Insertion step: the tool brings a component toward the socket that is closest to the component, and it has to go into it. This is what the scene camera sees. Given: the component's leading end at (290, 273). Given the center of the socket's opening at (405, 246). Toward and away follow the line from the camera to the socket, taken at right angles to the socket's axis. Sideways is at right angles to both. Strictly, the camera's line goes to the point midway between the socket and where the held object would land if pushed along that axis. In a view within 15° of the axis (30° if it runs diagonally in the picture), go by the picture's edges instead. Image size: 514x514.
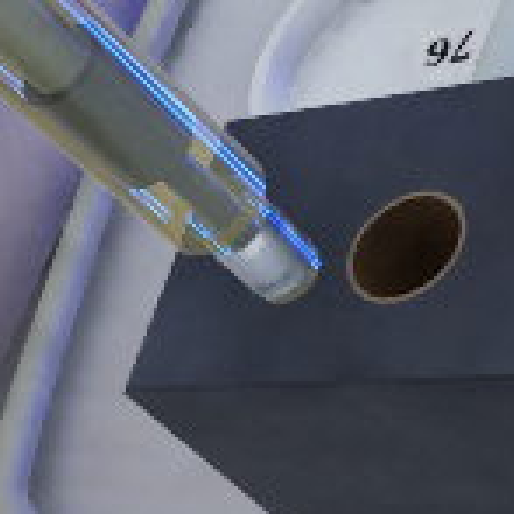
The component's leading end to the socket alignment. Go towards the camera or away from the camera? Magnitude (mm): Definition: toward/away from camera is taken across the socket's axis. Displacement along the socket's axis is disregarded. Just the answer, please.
Away, 1.9 mm
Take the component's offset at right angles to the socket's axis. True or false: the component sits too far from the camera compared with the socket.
False
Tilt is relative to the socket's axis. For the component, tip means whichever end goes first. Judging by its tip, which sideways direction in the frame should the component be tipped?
Left
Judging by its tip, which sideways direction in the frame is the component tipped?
Right
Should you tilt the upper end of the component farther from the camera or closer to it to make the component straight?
farther
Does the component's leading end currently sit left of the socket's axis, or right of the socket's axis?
Left
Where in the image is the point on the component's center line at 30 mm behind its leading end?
(65, 67)
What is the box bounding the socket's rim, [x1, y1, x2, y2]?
[351, 195, 460, 297]
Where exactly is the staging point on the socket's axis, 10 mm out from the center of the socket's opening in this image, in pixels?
(349, 181)
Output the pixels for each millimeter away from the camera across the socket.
7.5
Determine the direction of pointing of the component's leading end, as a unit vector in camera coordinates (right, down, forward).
[0.54, 0.49, 0.69]
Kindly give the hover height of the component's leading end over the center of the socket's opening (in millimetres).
8.5 mm
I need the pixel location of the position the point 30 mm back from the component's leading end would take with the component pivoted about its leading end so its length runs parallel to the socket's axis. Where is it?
(74, 49)
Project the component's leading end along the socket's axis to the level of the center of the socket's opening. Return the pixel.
(340, 325)
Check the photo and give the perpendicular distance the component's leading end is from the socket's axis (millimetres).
9.3 mm
